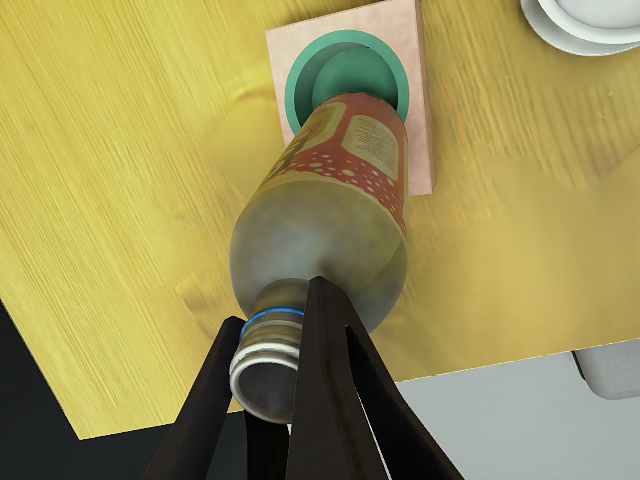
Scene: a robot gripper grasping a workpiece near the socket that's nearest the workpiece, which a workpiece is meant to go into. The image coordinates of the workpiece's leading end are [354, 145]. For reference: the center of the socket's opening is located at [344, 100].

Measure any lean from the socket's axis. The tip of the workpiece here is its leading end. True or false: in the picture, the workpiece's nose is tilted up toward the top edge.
True
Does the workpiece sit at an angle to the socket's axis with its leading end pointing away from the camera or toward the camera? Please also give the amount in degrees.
away, 6 deg
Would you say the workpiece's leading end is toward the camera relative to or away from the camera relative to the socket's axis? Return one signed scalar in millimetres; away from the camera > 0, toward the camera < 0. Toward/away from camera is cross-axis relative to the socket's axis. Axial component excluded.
-4.6
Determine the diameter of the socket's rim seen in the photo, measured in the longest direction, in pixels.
113 px
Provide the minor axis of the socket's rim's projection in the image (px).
103 px
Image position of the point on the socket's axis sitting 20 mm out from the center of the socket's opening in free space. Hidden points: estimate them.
[334, 100]
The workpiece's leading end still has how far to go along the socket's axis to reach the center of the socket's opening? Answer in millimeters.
10.9 mm
